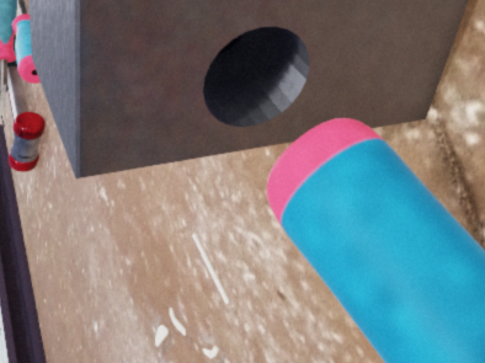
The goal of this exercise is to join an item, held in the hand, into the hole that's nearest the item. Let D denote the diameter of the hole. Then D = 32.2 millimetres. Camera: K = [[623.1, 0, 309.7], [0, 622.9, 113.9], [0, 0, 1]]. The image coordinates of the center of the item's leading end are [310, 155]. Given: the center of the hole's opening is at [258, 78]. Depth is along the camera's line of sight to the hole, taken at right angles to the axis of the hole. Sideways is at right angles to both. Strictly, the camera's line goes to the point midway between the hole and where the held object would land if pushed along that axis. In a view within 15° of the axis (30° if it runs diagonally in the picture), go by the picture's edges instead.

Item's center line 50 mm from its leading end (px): [451, 325]
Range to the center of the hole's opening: 17.4 cm
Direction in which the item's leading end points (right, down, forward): [-0.58, -0.67, 0.46]
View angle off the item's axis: 65°
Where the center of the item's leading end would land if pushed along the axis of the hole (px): [253, 85]
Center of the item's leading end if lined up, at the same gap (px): [315, 148]
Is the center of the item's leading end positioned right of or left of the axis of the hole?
Left
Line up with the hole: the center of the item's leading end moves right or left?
Right
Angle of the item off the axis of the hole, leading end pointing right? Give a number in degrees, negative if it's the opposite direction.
-1
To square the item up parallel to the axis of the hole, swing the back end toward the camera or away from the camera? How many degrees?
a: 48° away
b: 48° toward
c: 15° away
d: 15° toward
d
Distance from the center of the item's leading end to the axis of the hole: 2.3 mm
